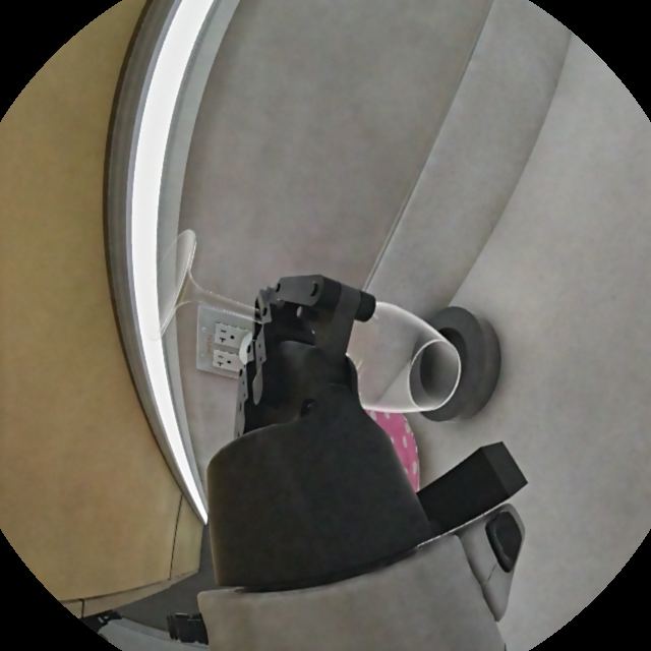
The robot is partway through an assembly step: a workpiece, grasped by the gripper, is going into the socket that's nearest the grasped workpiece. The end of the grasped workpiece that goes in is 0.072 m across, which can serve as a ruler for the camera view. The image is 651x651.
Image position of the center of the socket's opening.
(441, 362)
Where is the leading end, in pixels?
(432, 374)
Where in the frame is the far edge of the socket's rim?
(421, 359)
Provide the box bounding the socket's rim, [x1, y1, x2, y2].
[419, 327, 467, 399]
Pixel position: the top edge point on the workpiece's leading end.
(441, 339)
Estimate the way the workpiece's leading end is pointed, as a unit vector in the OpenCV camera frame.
[0.89, 0.32, 0.33]
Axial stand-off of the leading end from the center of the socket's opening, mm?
23 mm
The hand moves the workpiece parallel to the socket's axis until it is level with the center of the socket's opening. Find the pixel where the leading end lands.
(449, 377)
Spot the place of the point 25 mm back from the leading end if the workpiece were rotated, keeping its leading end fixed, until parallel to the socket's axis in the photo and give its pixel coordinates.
(410, 370)
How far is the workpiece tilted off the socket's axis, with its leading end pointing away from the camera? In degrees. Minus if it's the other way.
6.4
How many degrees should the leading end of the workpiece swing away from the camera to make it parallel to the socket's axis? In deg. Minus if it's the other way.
-6.4
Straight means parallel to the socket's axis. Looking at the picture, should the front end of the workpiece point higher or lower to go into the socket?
higher
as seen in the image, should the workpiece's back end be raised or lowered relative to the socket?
it should be lowered.
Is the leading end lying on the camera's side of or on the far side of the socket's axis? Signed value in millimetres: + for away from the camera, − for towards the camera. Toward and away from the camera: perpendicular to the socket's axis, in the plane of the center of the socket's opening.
-17
